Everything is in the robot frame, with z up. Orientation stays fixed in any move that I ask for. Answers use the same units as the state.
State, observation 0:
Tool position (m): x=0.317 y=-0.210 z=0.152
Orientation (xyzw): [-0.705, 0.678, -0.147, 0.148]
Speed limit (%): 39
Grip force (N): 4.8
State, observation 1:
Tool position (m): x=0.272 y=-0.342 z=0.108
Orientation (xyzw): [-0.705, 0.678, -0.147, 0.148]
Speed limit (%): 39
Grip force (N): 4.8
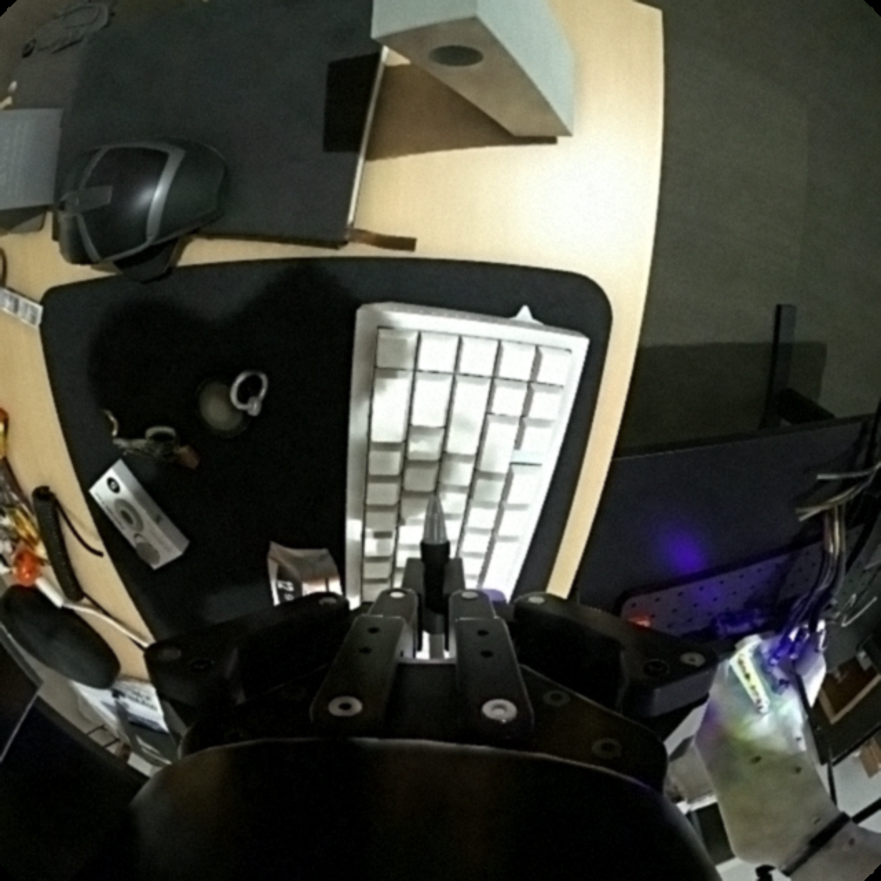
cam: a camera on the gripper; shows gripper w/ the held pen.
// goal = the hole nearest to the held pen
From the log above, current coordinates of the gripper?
x=0.272 y=-0.342 z=0.108
